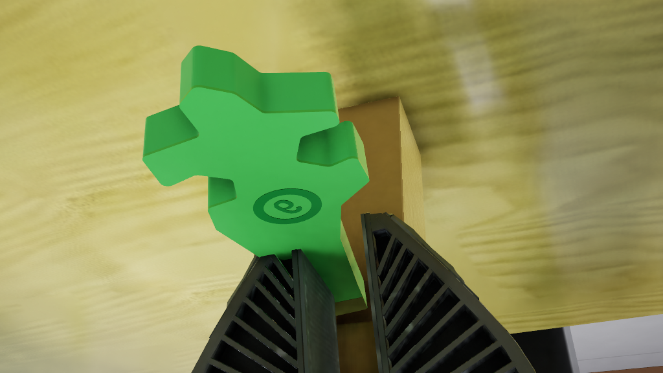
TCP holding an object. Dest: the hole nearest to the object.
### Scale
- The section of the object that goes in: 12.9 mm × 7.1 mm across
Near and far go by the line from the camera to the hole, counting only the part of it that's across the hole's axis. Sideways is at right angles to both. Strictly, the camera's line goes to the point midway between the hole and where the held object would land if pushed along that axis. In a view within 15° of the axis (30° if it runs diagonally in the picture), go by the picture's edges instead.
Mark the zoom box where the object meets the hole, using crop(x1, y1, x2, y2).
crop(180, 153, 400, 373)
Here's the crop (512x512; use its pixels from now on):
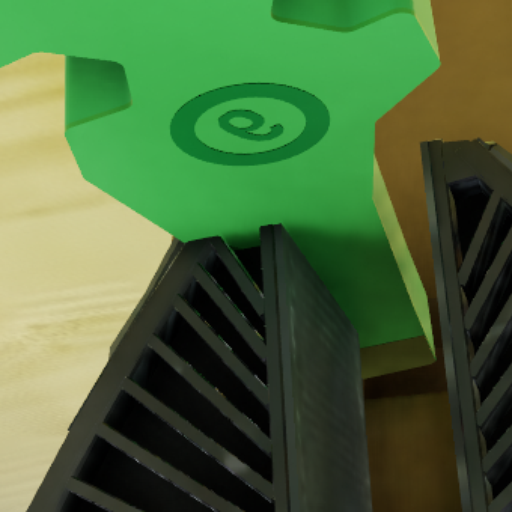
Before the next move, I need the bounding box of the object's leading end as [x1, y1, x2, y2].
[311, 305, 432, 389]
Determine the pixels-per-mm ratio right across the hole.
9.4
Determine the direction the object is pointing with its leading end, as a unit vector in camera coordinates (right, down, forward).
[0.20, 0.51, 0.84]
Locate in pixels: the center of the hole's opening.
(399, 348)
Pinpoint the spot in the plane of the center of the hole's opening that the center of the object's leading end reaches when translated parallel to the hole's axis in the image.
(382, 361)
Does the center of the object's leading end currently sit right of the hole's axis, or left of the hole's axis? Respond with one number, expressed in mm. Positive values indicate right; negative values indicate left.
-2
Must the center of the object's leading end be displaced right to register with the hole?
yes
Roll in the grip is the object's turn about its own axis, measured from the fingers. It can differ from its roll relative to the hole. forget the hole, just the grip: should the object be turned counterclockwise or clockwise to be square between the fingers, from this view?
clockwise
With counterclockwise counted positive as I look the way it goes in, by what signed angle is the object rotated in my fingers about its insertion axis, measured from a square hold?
2°
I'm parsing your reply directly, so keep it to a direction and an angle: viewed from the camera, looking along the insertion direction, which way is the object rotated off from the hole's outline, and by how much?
counterclockwise 7°
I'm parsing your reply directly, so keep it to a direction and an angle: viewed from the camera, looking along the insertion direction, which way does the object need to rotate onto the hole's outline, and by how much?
clockwise 7°
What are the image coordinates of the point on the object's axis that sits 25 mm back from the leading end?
(319, 249)
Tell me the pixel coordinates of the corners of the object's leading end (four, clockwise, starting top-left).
(311, 325), (423, 305), (432, 369), (317, 389)
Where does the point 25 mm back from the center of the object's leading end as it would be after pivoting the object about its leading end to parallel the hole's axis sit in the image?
(282, 234)
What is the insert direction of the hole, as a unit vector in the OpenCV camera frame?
[0.33, 0.56, 0.76]
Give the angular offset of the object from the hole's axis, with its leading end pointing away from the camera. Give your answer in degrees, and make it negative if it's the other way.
+8
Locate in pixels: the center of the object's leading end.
(370, 347)
